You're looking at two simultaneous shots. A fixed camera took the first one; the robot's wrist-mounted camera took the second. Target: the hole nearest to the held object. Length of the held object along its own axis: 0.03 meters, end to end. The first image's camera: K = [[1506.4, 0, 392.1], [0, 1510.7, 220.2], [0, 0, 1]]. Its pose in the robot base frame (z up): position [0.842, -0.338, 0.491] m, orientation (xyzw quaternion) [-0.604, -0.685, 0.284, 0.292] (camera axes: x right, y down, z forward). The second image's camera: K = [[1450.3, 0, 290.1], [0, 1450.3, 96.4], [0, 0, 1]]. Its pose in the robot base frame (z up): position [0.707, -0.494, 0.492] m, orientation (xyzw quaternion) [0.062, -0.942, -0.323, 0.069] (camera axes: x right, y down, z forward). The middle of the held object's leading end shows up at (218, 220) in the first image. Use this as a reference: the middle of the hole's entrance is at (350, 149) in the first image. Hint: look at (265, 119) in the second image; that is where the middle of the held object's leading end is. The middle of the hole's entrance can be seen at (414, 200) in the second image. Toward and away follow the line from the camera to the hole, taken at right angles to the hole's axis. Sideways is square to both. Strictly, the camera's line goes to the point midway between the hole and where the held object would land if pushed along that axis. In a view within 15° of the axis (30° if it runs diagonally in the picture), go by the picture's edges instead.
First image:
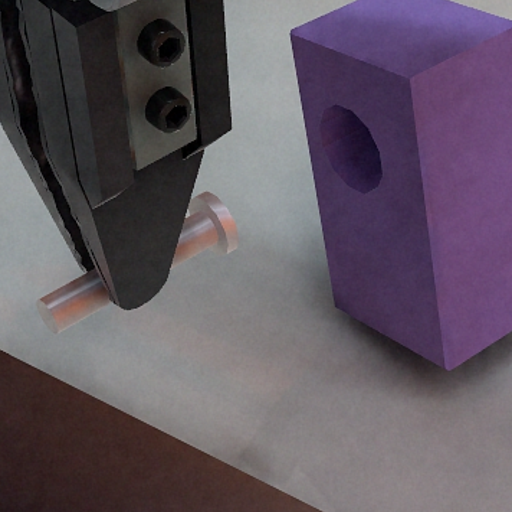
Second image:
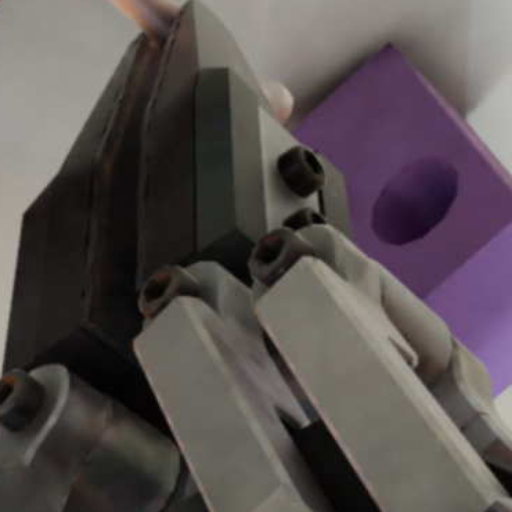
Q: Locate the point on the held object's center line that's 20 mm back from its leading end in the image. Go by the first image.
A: (107, 283)
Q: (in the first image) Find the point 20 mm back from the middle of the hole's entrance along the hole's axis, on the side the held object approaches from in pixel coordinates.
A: (254, 199)
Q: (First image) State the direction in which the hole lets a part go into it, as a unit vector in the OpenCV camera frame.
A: [0.75, -0.41, 0.52]
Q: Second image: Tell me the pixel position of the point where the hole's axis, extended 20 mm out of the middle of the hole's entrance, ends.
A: (333, 123)
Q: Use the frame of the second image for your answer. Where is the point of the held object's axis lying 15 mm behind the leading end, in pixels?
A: (193, 50)
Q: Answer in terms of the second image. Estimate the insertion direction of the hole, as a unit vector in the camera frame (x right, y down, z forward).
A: [0.62, 0.58, 0.53]
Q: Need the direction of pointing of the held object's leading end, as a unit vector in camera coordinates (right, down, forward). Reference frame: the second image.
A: [0.62, 0.61, 0.49]
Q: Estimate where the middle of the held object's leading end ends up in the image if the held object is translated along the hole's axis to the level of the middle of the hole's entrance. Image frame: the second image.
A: (393, 236)
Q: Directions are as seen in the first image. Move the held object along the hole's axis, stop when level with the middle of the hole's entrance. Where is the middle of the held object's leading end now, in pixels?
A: (370, 142)
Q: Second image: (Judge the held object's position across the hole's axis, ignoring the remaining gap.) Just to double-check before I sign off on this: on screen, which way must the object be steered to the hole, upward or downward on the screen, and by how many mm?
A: Upward, 6 mm
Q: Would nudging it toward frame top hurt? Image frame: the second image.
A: No
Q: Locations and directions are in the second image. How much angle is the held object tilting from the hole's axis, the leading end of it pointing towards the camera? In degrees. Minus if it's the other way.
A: +3
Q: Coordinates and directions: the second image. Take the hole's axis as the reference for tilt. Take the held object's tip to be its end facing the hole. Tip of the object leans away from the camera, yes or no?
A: No
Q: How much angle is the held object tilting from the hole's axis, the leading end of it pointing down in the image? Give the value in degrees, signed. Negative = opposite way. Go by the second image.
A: +1
